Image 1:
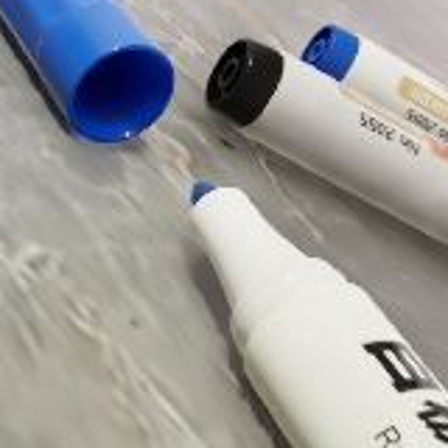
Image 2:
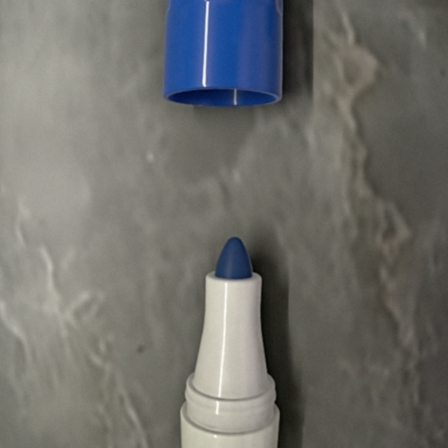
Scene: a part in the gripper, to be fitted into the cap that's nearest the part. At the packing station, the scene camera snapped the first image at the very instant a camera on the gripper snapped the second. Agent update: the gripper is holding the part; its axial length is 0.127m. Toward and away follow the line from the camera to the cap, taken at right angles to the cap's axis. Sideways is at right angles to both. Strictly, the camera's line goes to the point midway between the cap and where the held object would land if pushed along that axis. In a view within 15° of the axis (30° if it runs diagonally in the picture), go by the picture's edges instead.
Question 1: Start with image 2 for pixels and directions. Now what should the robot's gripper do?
It's lined up and straight, so slide it straight in.
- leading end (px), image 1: [197, 184]
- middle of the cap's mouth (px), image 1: [122, 95]
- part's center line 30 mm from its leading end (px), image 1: [342, 384]
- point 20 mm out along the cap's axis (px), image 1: [198, 198]
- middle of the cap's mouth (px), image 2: [222, 98]
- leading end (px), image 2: [234, 236]
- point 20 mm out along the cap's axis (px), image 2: [219, 261]
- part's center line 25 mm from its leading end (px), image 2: [229, 417]
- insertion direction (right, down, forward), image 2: [0.02, -0.95, -0.31]
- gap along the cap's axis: 17 mm
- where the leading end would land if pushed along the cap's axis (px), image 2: [237, 98]
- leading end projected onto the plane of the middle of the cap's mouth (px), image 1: [133, 99]
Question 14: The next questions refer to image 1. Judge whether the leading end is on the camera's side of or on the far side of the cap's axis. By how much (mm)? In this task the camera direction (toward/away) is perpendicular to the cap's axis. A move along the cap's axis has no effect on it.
far side, 2 mm
